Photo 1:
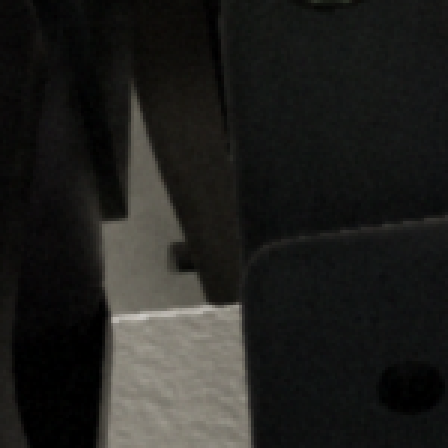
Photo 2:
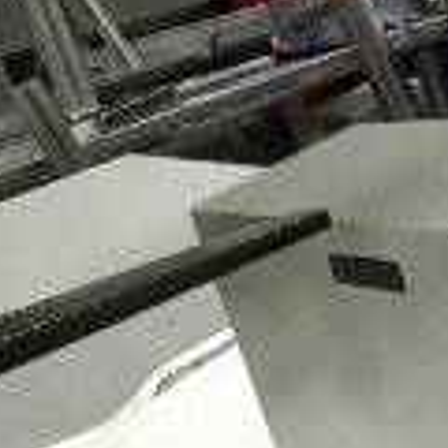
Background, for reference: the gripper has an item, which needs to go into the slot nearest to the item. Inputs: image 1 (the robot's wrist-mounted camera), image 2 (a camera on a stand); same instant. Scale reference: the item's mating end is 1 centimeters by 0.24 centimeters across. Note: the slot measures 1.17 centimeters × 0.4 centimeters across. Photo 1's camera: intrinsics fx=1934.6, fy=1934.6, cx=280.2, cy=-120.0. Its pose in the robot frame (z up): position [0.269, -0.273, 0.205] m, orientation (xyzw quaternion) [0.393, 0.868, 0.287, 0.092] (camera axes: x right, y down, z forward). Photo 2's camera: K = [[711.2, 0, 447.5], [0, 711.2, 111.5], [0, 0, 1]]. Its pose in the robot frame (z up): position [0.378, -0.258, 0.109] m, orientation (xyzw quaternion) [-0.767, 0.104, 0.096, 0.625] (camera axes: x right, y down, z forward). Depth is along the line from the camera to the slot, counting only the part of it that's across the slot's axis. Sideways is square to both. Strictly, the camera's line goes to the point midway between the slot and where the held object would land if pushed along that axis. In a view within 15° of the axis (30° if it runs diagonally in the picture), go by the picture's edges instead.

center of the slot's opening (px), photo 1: [229, 252]
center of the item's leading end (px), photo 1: [251, 296]
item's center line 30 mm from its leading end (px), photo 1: [202, 76]
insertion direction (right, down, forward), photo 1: [0.13, 0.81, 0.58]
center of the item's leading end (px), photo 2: [316, 216]
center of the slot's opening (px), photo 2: [365, 272]
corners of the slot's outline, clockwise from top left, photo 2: [325, 252], [398, 260], [407, 293], [335, 282]
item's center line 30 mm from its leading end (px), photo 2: [22, 333]
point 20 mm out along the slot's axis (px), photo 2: [218, 380]
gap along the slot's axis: 2 mm
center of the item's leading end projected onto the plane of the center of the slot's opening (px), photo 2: [331, 207]
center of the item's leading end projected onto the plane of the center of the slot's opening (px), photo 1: [255, 314]

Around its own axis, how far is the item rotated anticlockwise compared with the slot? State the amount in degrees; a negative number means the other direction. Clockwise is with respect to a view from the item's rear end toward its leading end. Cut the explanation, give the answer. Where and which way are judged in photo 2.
+7

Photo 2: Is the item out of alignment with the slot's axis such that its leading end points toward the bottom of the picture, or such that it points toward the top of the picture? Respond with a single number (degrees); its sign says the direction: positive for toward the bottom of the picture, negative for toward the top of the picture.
+8

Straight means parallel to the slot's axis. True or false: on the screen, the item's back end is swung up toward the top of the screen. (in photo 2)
True

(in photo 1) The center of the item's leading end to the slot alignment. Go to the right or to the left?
left

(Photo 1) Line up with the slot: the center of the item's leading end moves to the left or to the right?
left
